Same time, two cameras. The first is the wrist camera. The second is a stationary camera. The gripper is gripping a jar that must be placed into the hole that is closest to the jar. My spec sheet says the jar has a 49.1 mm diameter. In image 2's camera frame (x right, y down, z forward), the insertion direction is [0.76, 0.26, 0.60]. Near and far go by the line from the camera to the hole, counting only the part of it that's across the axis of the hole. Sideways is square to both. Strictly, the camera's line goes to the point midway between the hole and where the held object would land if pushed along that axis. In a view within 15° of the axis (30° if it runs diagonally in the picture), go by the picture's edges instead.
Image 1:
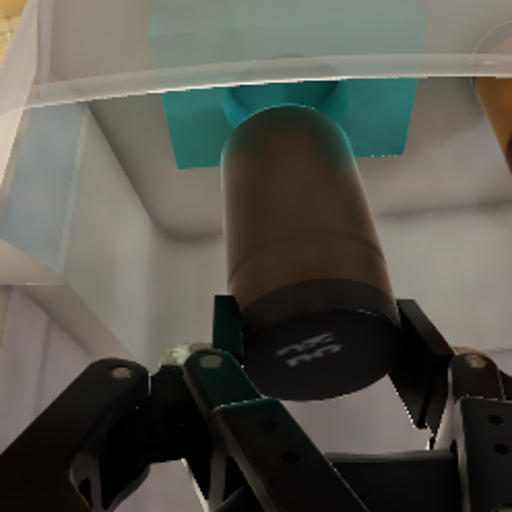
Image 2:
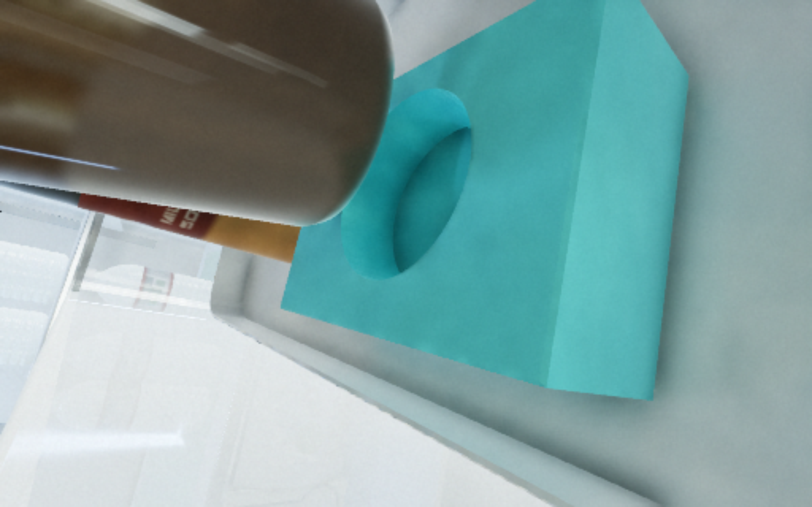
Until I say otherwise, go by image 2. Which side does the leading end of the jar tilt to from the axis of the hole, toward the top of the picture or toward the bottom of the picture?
Up
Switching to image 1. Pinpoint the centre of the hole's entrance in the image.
(287, 104)
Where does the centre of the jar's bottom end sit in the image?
(284, 153)
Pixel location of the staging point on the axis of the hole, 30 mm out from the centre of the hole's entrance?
(295, 159)
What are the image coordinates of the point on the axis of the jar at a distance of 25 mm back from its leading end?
(293, 197)
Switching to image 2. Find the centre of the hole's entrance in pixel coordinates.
(395, 183)
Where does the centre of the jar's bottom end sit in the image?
(338, 118)
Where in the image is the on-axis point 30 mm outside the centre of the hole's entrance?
(282, 129)
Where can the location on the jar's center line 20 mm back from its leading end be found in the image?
(243, 86)
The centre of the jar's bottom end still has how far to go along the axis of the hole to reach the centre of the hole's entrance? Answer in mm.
20.1 mm
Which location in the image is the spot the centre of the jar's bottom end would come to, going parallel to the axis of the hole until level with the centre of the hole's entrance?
(408, 155)
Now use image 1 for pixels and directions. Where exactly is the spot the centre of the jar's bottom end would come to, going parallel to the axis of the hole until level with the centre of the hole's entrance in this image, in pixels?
(280, 117)
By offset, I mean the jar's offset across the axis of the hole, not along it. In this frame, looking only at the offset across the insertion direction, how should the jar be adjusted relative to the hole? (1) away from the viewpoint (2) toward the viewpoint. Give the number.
2
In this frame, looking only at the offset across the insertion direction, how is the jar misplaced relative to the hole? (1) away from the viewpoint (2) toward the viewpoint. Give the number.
1
